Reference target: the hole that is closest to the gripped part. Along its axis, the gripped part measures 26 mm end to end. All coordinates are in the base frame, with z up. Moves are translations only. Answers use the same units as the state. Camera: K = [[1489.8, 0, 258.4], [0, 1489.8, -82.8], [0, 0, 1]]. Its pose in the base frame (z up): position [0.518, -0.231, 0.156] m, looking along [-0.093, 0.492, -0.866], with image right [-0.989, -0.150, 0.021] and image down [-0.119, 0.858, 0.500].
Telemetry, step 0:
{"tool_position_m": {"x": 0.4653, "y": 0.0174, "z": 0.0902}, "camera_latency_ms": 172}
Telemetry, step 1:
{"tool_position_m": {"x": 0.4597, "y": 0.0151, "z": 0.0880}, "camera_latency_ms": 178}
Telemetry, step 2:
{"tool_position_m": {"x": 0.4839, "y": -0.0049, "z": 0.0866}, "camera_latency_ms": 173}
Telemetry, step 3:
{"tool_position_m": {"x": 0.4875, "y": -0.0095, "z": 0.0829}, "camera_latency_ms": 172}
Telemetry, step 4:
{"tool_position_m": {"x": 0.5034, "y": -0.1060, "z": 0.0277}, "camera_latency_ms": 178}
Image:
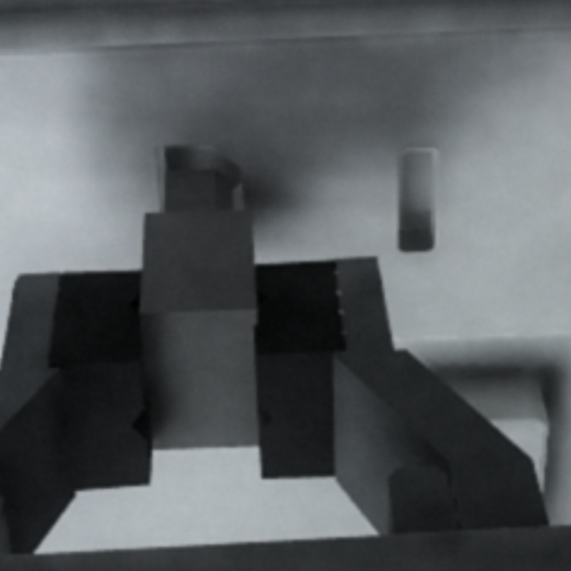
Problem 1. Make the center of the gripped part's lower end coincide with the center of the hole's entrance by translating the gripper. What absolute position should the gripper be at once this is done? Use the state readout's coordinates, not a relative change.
{"x": 0.5036, "y": -0.1075, "z": 0.0266}
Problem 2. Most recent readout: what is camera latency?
178 ms
